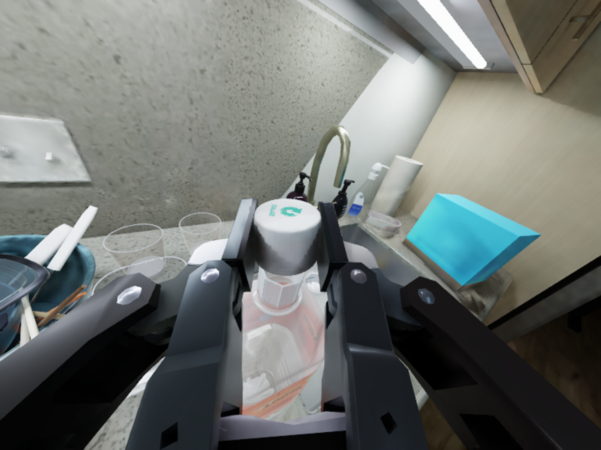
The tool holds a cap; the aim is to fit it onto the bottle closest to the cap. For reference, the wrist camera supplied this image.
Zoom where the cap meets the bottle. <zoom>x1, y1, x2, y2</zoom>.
<zoom>200, 180, 340, 320</zoom>
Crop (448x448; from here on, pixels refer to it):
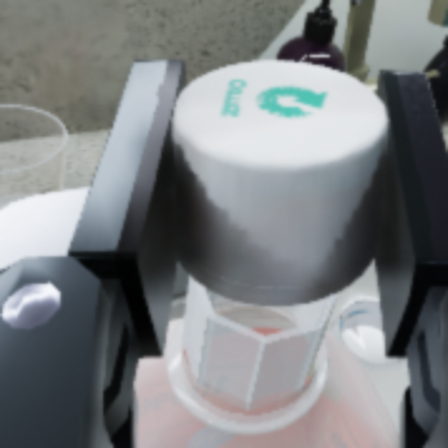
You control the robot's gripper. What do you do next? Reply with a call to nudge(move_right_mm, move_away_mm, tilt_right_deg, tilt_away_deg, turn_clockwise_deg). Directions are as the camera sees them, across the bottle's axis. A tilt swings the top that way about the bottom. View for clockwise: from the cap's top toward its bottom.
nudge(0.4, 3.4, 8, 0, 0)
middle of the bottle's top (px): [267, 279]
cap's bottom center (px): [277, 228]
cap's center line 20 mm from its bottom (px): [282, 124]
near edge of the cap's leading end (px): [258, 308]
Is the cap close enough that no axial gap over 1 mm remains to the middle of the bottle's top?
no
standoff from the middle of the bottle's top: 15.8 mm
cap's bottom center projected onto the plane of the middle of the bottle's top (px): [262, 293]
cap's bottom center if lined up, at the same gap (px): [282, 215]
